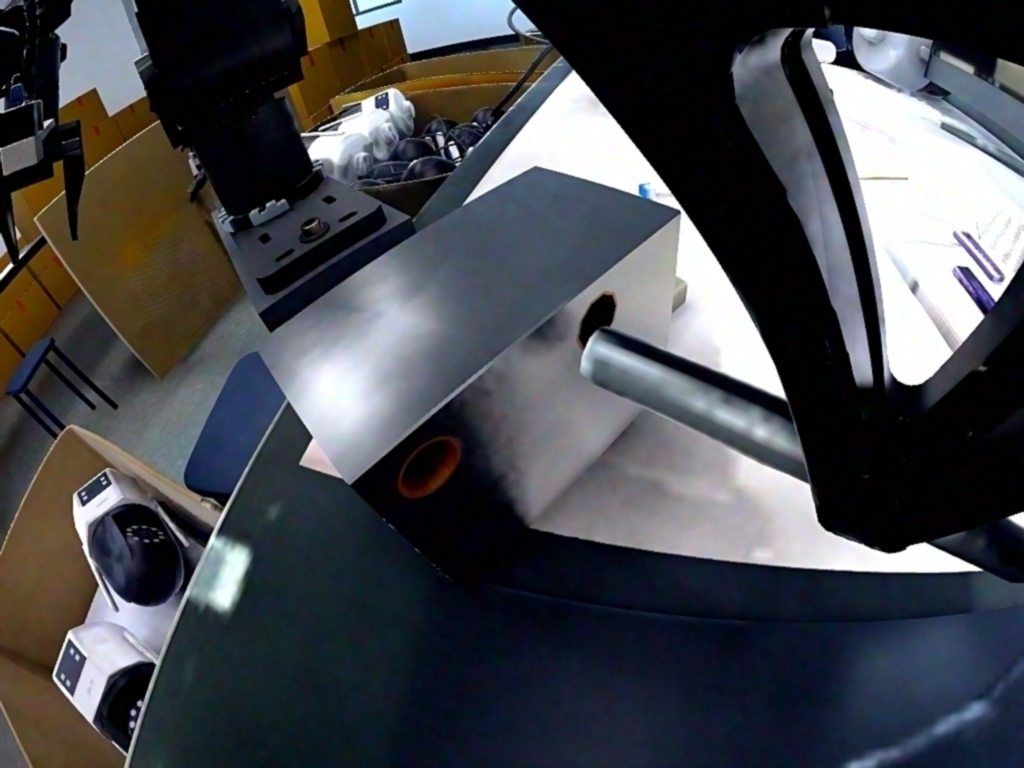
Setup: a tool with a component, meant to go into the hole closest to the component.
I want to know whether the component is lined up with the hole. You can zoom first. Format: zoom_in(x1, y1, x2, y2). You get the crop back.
zoom_in(490, 200, 870, 580)
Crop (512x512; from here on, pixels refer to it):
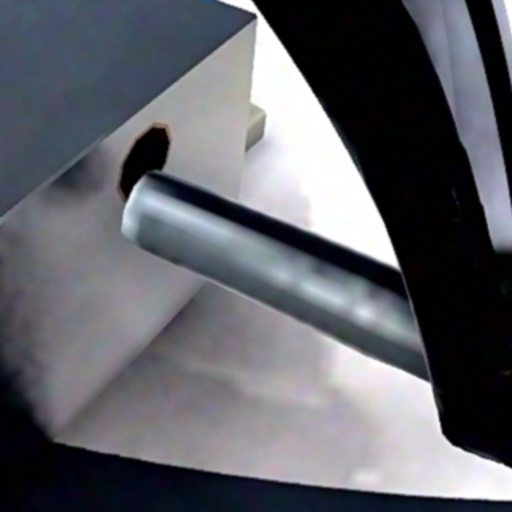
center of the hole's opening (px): (145, 163)
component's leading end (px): (142, 206)
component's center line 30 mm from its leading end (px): (373, 307)
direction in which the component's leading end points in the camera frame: [-0.77, -0.38, 0.51]
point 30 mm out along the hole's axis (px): (344, 276)

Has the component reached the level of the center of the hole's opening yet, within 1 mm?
no
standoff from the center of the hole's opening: 5.3 mm
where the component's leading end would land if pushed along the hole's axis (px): (109, 187)

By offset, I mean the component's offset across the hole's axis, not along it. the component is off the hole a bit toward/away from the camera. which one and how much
toward, 5.5 mm

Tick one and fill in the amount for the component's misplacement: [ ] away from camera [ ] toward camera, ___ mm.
Toward camera, 5.5 mm

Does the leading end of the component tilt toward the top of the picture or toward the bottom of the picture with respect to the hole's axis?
down

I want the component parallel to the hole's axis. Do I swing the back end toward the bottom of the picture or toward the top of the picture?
down

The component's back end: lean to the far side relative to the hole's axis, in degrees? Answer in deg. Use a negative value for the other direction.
3
